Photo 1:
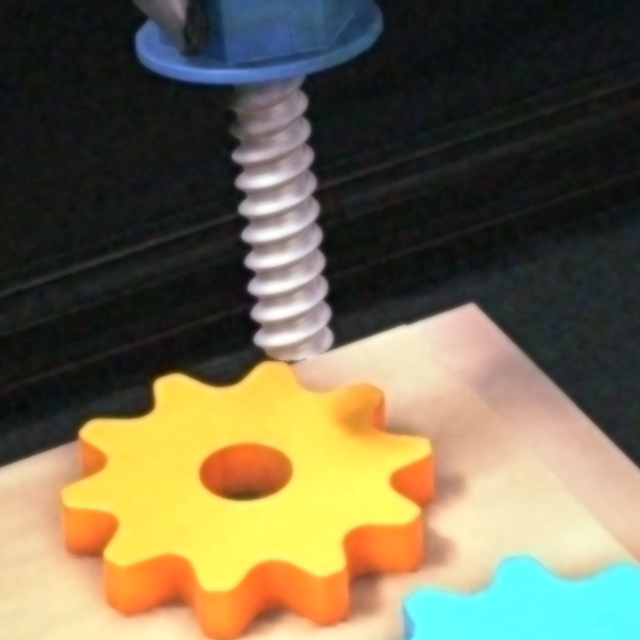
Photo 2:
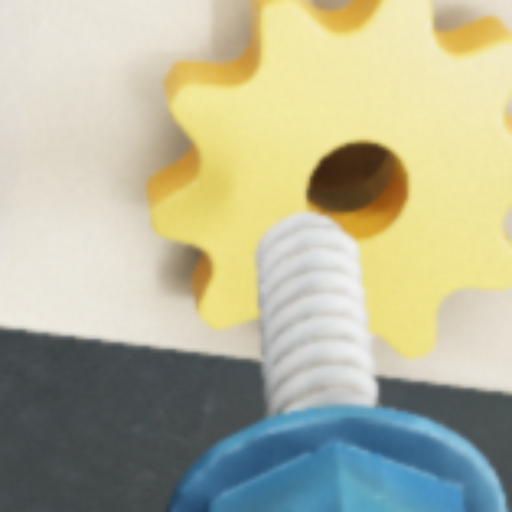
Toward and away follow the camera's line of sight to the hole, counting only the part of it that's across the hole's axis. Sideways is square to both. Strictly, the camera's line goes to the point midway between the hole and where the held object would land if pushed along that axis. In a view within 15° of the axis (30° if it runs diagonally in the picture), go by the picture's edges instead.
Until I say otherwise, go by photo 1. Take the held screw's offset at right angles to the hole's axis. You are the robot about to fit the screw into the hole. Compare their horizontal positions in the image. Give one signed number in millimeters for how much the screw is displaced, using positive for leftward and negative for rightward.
-8 mm

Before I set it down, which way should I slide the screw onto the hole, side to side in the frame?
Left

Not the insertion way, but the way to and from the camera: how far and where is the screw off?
6 mm too far from the camera

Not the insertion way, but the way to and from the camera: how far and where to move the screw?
6 mm closer to the camera

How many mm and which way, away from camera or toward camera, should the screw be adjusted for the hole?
6 mm toward the camera.

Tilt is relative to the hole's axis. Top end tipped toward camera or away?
away

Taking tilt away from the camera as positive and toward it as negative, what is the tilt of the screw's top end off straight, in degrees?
+12.3°

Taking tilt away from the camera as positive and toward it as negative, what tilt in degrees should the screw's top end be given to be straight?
-12.3°

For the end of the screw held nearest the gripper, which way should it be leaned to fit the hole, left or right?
right

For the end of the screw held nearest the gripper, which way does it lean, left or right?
left
